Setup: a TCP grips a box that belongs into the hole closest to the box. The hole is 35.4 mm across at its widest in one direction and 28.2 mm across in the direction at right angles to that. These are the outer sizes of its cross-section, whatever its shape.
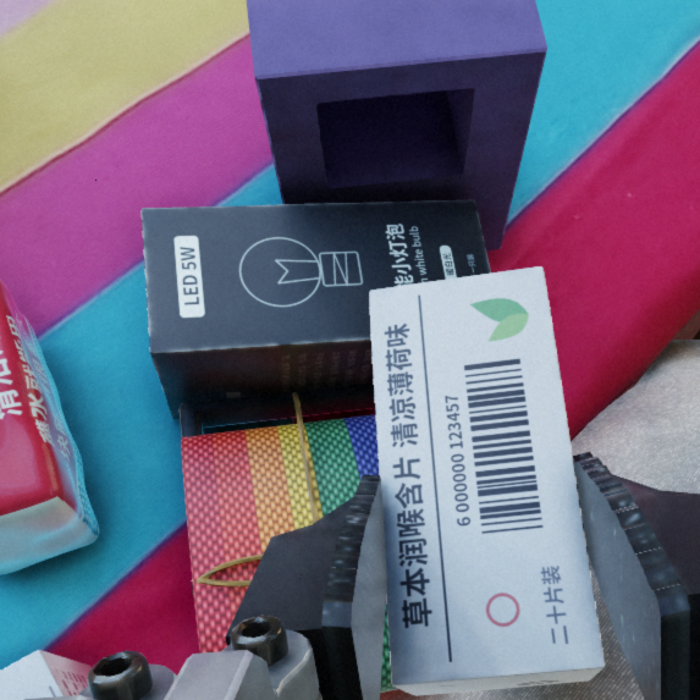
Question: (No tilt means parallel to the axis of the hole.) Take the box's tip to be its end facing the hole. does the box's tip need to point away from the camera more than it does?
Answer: no
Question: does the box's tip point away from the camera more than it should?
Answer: yes
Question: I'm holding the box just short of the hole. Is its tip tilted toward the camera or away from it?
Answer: Away from the camera.
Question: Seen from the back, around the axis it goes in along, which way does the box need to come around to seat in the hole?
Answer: Clockwise
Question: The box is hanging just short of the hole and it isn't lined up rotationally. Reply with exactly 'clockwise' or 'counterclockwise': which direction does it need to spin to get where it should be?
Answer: clockwise
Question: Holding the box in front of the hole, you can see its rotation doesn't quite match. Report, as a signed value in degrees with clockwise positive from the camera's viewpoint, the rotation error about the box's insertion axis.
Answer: -8.8 degrees
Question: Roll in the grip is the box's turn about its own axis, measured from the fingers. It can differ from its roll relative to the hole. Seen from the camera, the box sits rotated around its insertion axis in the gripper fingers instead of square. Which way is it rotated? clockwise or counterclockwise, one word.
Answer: counterclockwise
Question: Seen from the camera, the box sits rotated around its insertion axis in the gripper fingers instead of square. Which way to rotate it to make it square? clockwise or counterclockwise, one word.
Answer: clockwise
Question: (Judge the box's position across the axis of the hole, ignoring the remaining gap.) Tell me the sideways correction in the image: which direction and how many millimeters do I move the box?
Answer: Left, 7.0 mm
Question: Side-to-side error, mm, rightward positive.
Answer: 7.0 mm
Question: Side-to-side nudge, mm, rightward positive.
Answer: -7.0 mm
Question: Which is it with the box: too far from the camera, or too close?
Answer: Too close to the camera, 7.8 mm.
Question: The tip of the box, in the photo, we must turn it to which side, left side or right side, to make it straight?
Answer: left
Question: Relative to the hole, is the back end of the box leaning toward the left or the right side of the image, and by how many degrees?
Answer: Toward the left side, 4.1 degrees
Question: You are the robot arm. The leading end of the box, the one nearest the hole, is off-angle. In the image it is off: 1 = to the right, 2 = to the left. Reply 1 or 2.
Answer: 1
